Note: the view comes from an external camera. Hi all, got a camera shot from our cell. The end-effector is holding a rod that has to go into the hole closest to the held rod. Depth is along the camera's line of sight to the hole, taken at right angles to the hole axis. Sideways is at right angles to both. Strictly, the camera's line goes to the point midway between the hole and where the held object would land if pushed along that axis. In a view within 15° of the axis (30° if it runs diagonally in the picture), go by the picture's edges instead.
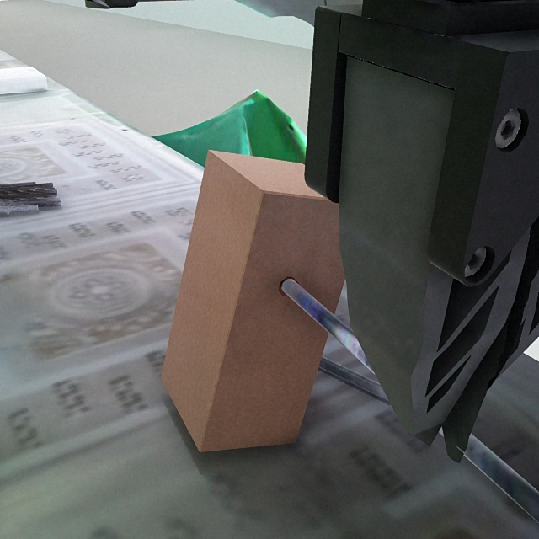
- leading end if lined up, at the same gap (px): (290, 288)
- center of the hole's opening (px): (288, 286)

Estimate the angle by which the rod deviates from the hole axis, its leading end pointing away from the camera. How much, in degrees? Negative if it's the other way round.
-5.4
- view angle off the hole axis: 38.3 deg
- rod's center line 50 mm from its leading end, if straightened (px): (377, 371)
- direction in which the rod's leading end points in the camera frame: [-0.50, -0.44, 0.75]
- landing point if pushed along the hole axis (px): (285, 283)

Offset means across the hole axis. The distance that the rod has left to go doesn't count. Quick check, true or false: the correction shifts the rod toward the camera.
False
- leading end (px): (288, 285)
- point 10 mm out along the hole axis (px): (303, 300)
